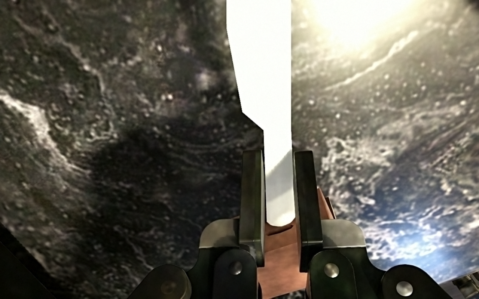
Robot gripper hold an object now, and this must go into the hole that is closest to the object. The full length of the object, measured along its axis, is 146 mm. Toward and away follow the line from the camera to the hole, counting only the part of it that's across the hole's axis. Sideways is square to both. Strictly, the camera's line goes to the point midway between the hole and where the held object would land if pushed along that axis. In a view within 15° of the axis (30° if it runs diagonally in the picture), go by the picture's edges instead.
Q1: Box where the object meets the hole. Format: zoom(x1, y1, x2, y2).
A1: zoom(200, 160, 310, 270)
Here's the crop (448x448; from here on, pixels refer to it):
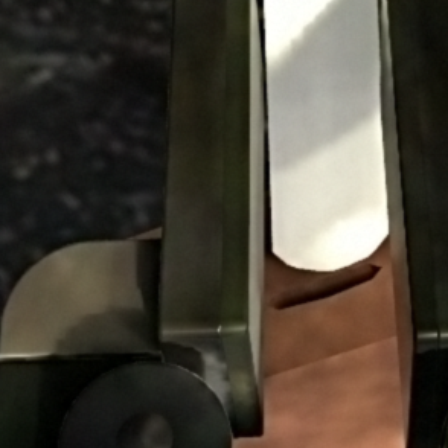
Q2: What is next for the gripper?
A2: Tilt the object's rear end 12° left and 12° away from the camera, pivoting on its leading end. Shift the object 0.24 cm left and 0.14 cm towards the camera. Then guide it straight in.
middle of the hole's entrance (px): (323, 288)
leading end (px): (333, 264)
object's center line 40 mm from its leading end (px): (315, 68)
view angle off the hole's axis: 35°
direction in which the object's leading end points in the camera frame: [0.13, 0.61, 0.78]
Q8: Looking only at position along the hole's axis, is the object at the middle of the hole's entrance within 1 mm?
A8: yes
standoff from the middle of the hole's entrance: 0.09 cm
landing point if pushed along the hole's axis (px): (335, 268)
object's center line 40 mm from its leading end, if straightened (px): (202, 54)
